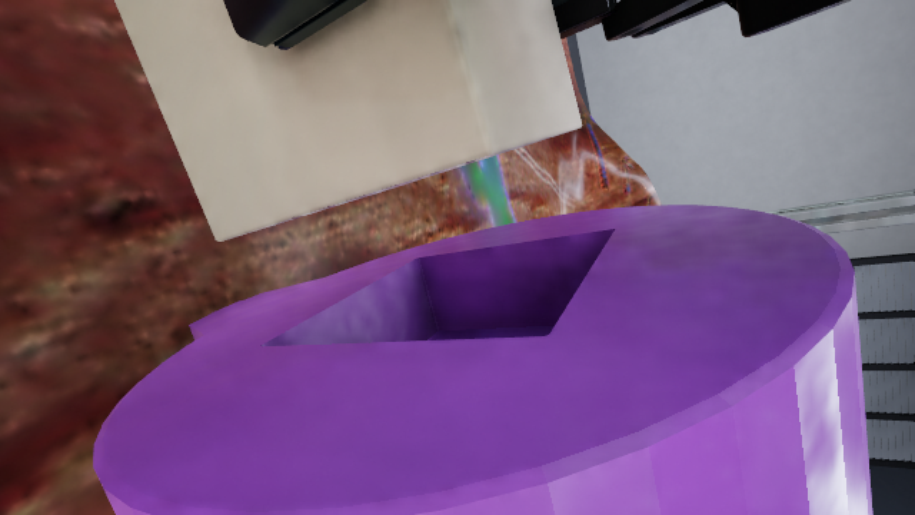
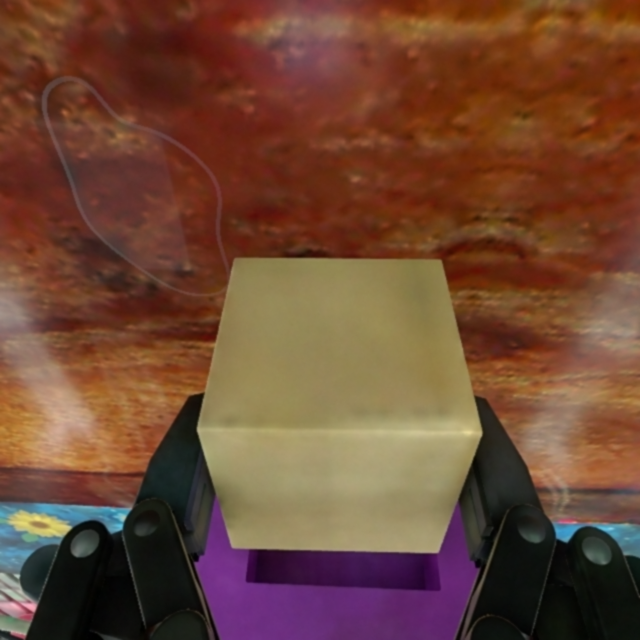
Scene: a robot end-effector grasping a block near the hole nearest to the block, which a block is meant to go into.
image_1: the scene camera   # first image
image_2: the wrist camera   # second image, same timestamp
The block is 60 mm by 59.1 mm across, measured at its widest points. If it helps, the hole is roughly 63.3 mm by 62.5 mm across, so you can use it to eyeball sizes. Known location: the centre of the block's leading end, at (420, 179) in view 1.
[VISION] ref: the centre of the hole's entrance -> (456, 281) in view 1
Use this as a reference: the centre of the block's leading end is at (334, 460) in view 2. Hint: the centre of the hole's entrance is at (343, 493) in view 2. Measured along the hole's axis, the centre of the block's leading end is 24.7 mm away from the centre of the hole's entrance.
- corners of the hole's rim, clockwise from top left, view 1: (258, 346), (417, 257), (615, 228), (547, 337)
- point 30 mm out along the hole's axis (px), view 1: (422, 152)
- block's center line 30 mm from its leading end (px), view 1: (373, 35)
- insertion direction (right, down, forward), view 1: [0.25, 0.95, 0.20]
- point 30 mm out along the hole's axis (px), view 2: (347, 452)
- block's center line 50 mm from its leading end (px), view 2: (337, 358)
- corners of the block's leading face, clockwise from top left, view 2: (253, 387), (416, 390), (438, 554), (230, 549)
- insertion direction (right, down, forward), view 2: [-0.01, 0.68, 0.73]
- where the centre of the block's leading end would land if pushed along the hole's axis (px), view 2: (332, 493)
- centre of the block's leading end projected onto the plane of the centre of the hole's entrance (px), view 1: (449, 287)
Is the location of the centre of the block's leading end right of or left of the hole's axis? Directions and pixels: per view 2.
left
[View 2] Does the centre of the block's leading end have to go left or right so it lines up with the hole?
right
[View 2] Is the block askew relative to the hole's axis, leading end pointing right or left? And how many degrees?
right, 1°
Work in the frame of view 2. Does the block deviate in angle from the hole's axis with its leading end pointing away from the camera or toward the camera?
toward
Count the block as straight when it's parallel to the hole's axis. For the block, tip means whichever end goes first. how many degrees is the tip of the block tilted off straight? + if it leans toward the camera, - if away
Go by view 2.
+3°
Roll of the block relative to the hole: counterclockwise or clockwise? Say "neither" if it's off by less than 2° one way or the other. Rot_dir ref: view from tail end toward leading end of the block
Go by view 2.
neither
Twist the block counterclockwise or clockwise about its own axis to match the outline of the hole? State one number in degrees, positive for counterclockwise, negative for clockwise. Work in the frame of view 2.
-1
